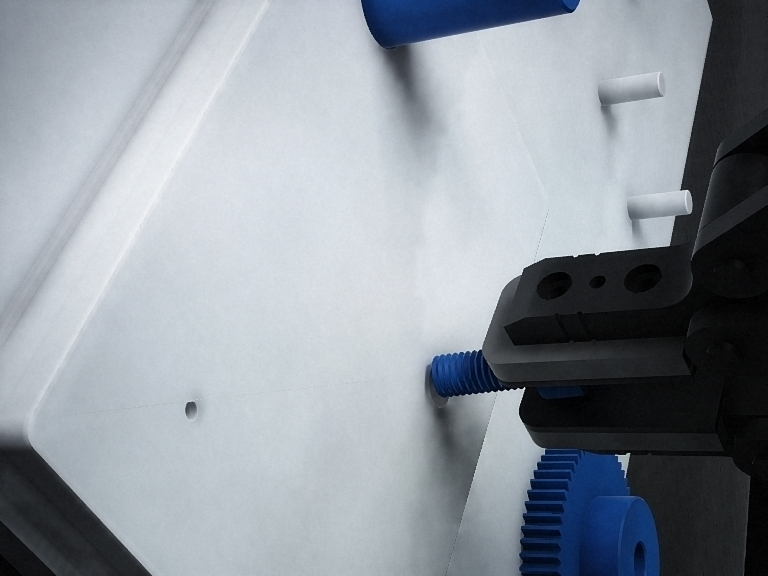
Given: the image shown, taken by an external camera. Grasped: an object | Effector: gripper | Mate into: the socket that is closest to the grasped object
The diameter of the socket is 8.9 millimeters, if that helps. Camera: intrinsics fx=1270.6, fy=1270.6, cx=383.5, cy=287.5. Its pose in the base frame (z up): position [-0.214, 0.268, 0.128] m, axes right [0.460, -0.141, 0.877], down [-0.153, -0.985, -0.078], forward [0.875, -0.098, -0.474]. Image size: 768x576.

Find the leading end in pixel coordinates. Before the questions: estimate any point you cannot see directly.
[439, 376]
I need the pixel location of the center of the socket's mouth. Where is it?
[440, 383]
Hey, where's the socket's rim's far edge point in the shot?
[450, 383]
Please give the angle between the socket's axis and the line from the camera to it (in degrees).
64°
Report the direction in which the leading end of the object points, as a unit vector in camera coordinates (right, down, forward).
[-0.90, 0.14, 0.41]
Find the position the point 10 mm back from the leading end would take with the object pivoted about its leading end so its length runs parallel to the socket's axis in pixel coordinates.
[488, 373]
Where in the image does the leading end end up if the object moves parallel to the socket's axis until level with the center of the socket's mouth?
[432, 376]
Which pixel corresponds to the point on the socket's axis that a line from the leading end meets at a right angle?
[448, 383]
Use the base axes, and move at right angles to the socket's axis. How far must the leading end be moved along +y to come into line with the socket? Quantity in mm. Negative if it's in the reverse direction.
-2
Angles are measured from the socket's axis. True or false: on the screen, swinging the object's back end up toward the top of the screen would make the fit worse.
True
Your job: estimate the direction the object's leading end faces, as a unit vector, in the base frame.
[-0.08, -0.05, -1.00]
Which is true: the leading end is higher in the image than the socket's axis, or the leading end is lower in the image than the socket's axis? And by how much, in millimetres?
Higher, 1 mm
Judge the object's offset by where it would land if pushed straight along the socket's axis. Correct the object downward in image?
Yes
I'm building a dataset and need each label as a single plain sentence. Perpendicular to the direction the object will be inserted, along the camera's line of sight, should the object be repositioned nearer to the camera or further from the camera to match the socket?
It should be repositioned further from the camera.
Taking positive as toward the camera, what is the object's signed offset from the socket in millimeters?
+4 mm
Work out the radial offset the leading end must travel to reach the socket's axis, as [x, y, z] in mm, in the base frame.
[3.2, -2.1, 0.0]
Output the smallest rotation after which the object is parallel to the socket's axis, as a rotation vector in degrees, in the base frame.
[3, -4, 0]
